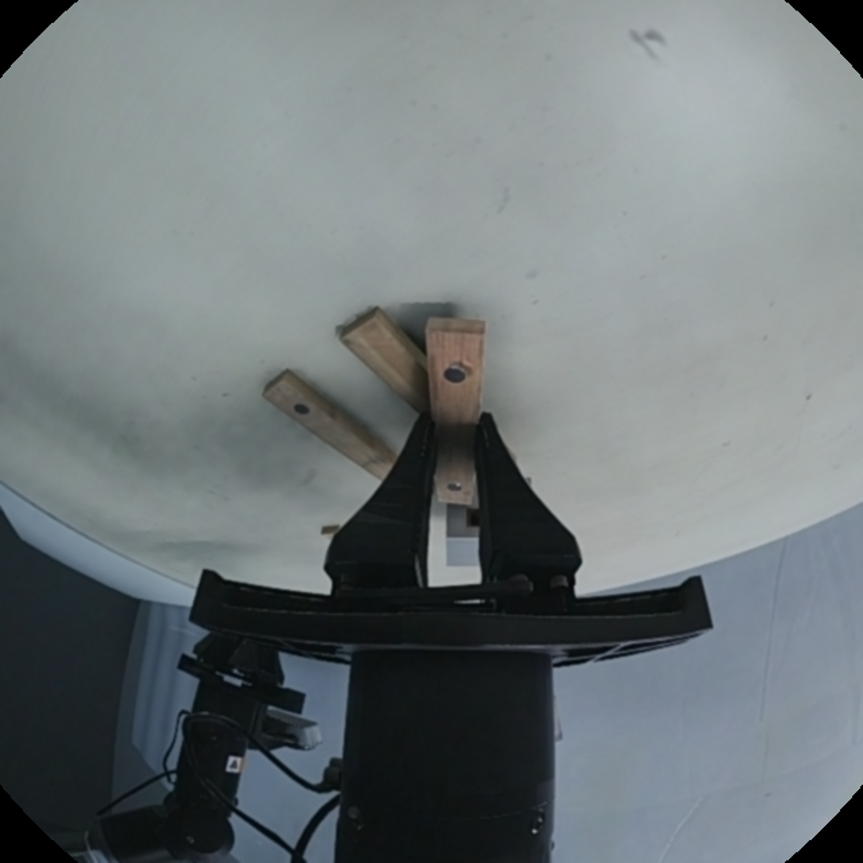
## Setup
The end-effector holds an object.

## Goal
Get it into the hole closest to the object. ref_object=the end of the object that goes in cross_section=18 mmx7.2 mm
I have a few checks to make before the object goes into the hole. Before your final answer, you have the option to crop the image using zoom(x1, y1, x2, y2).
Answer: zoom(360, 390, 540, 570)
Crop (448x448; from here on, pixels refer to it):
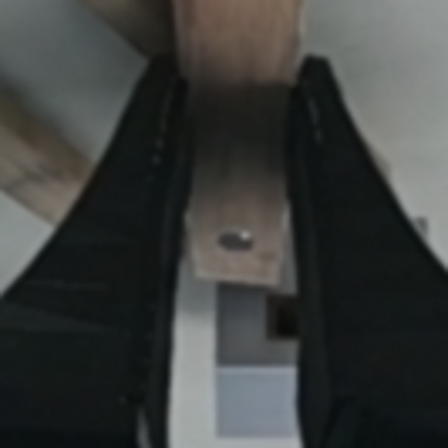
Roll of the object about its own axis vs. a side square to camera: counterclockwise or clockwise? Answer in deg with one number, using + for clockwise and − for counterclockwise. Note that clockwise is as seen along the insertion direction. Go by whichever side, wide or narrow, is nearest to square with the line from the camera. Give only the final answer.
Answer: 7
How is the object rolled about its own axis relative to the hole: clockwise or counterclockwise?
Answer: clockwise
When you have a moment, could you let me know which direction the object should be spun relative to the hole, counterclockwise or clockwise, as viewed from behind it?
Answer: Counterclockwise
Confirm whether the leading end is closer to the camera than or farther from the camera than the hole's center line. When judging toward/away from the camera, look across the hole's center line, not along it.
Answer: farther
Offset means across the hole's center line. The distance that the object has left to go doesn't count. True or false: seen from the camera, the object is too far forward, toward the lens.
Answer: False
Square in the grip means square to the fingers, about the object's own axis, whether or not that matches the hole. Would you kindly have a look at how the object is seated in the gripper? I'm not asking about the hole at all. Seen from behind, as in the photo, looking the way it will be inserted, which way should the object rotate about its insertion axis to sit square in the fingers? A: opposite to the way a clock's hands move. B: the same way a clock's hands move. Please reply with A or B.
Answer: A
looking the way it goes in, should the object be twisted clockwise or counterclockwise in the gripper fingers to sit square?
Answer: counterclockwise
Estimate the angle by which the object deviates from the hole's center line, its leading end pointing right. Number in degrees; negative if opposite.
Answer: 0
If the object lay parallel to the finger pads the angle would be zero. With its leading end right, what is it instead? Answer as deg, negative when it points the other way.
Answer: 1
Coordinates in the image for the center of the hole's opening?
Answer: [322, 317]
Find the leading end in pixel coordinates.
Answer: [237, 266]
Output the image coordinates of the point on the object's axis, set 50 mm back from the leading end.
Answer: [237, 126]
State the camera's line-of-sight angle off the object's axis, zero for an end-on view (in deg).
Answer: 28°
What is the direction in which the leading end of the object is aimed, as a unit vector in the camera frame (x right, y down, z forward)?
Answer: [0.05, 0.61, 0.79]
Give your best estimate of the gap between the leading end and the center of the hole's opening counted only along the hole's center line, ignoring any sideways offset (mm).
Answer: 6.7 mm
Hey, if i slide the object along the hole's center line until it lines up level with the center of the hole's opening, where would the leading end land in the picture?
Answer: [237, 281]
